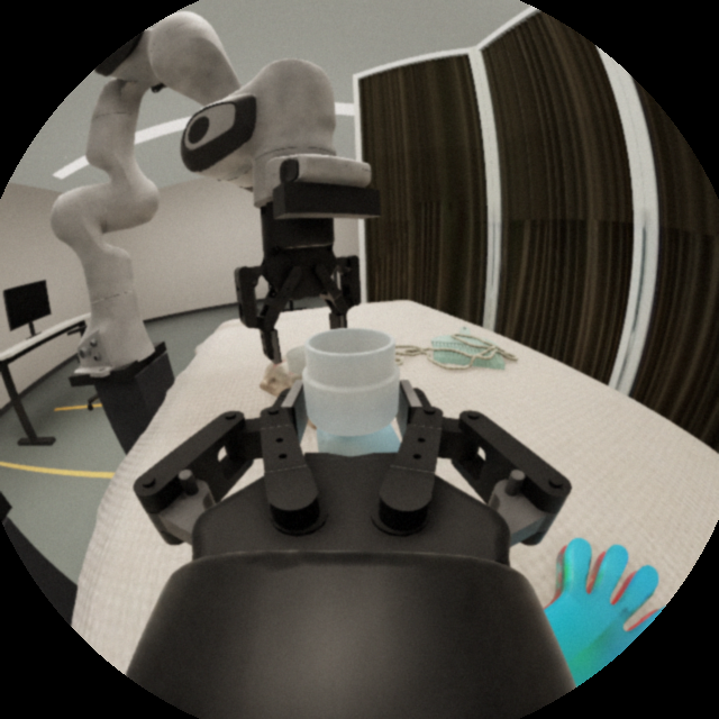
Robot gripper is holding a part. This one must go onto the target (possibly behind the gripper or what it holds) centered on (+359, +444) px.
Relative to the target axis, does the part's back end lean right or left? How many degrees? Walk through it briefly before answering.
Bottom at (352, 409)
30 mm back along its center line: (350, 359)
If it were straight, that would be at (349, 360)
The difference has a component of 1.2 px right
At about 1.97 px/mm, that's 1.2 / 1.97 = 0.6 mm
Its back end leans asin(0.6 / 30) = 1° that way, so its bottom points left
Answer: right, 1°
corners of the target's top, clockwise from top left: (316, 426), (387, 417), (411, 462), (321, 477)
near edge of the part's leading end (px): (353, 437)
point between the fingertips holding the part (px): (352, 398)
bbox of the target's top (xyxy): [316, 417, 411, 477]
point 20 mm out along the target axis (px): (357, 417)
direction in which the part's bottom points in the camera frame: [0.02, 0.93, 0.36]
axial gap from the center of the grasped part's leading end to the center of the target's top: 27.8 mm
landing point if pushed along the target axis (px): (354, 447)
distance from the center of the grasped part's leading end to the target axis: 4.2 mm
